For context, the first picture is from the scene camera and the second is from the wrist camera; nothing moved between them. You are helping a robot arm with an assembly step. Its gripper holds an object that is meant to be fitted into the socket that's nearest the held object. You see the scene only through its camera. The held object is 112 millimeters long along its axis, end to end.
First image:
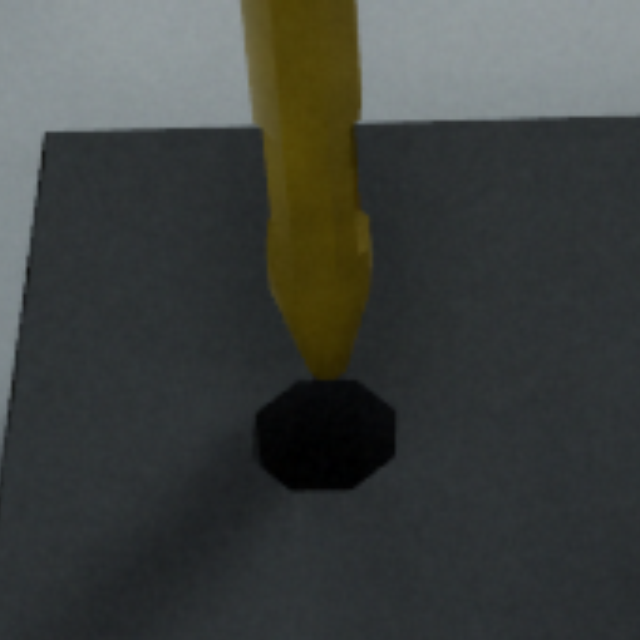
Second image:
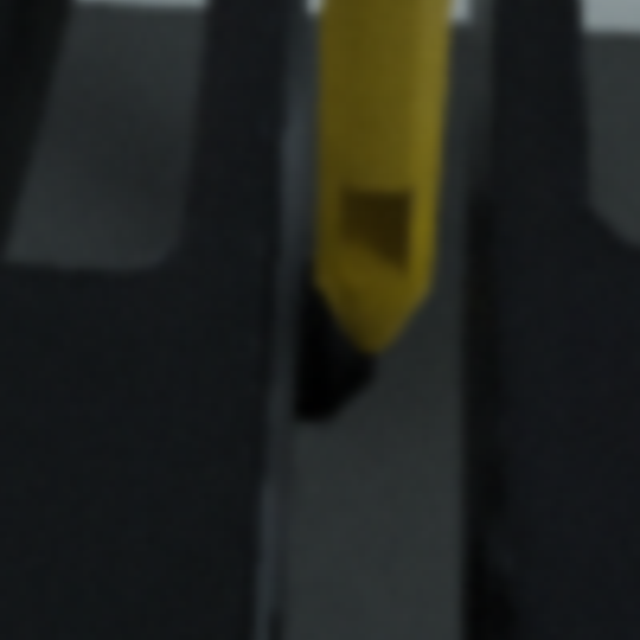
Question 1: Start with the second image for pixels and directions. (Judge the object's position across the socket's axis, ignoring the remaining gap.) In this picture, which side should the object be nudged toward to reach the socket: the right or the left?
It should be nudged toward the left.
